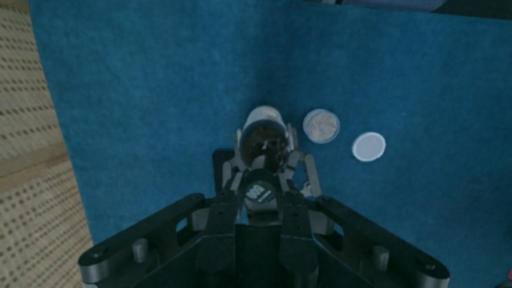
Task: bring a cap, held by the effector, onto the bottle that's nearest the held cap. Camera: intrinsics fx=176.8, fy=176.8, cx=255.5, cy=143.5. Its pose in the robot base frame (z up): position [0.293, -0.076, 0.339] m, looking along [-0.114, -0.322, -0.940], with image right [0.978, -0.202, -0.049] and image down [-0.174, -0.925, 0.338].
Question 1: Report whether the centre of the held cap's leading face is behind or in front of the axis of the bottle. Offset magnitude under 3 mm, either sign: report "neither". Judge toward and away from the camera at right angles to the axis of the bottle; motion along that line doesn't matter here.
Behind
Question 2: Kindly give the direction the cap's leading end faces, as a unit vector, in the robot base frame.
[0.03, 0.23, -0.97]
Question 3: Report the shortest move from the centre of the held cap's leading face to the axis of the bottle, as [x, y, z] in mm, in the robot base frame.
[5.1, 7.2, 0.0]
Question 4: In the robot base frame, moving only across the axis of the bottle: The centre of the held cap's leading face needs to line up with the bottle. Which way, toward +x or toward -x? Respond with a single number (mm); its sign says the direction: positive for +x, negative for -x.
+5
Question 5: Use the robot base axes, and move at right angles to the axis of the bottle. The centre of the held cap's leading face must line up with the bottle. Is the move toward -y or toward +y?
+y
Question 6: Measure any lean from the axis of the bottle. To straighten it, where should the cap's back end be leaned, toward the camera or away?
It should be leaned toward the camera.
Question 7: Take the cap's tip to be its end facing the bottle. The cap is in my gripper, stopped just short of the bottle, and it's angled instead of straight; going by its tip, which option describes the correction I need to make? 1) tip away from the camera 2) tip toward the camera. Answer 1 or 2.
1
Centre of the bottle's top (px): x=264, y=167
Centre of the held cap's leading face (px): x=260, y=179
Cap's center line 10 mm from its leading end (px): x=260, y=188
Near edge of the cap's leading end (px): x=260, y=168
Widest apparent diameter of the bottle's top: 26 px
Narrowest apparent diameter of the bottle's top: 23 px
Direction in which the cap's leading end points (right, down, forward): [0.04, -0.55, 0.83]
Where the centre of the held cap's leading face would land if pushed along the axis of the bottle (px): x=260, y=174
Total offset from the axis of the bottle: 9 mm
